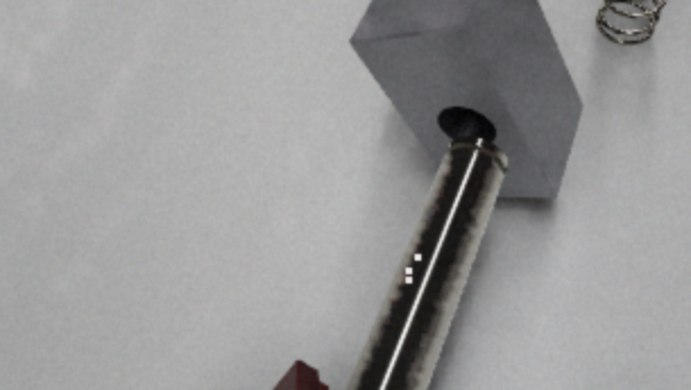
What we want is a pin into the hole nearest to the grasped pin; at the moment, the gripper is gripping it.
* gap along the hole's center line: 0.7 cm
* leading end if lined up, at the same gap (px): (454, 156)
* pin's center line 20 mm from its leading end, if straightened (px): (444, 244)
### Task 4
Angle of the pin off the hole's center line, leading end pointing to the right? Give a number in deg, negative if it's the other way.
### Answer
+1
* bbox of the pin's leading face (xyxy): [449, 134, 508, 174]
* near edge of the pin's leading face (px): (485, 138)
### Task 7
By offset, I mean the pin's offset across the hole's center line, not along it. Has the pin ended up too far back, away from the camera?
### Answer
No
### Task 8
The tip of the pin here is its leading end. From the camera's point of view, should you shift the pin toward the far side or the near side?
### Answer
The far side
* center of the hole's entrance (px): (466, 127)
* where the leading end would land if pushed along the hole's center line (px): (489, 125)
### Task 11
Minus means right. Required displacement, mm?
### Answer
4 mm
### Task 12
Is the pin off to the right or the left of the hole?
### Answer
It's off to the right.
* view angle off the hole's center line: 55°
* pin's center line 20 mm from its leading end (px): (443, 243)
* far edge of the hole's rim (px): (460, 143)
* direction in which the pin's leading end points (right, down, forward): [0.35, -0.79, 0.50]
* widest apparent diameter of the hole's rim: 61 px
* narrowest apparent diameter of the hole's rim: 35 px
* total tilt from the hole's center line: 1°
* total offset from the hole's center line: 0.5 cm
